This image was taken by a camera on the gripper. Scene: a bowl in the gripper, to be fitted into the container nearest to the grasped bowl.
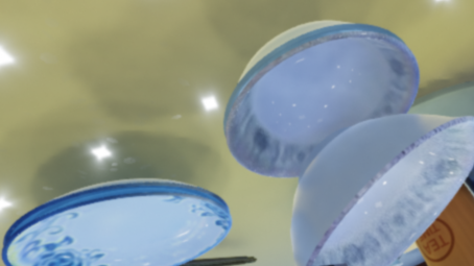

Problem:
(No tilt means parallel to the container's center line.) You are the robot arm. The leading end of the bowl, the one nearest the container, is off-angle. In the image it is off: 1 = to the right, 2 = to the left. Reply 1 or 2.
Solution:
2
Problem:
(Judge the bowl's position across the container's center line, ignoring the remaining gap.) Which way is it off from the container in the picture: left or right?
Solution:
Left
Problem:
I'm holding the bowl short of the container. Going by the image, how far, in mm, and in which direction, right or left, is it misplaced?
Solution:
6.8 mm, left
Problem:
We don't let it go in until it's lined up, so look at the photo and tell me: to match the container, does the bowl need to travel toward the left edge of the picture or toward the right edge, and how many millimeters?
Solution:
Toward the right edge, 6.8 mm
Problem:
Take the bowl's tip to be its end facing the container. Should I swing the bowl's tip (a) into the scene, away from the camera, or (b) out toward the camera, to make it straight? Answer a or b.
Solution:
b
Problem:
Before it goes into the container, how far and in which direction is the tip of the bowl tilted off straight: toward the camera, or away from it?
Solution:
4° away from the camera
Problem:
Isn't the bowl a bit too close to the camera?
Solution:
No
